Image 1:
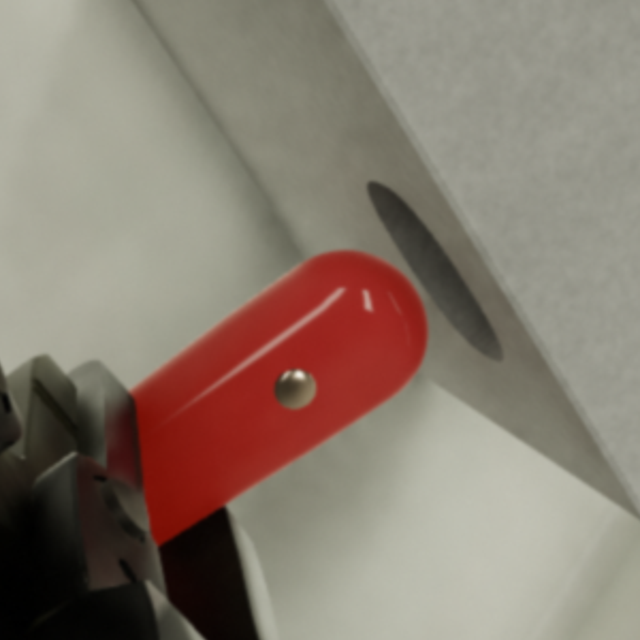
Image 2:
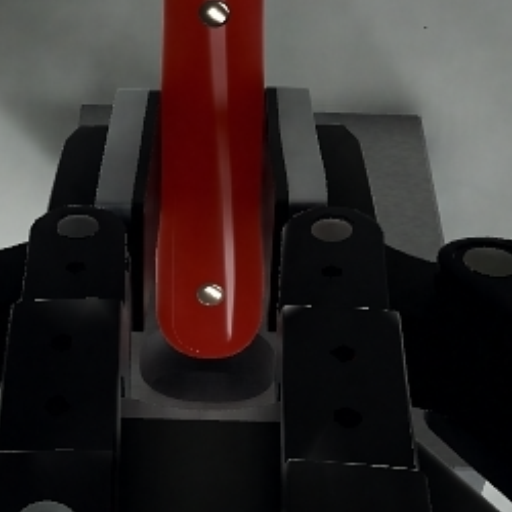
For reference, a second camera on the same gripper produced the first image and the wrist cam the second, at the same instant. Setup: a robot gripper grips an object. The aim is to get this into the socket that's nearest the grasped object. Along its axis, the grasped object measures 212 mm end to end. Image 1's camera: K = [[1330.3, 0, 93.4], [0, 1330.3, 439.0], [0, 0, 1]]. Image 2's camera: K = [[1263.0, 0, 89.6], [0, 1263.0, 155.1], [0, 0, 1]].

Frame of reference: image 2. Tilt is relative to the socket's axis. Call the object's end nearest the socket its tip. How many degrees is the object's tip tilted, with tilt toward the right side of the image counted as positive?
2°
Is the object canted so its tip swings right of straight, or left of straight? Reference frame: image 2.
Right
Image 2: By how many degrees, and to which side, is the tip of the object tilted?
2° to the right
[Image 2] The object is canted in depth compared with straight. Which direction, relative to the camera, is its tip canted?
Toward the camera
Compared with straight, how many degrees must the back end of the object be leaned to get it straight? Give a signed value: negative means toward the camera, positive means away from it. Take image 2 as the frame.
-10°
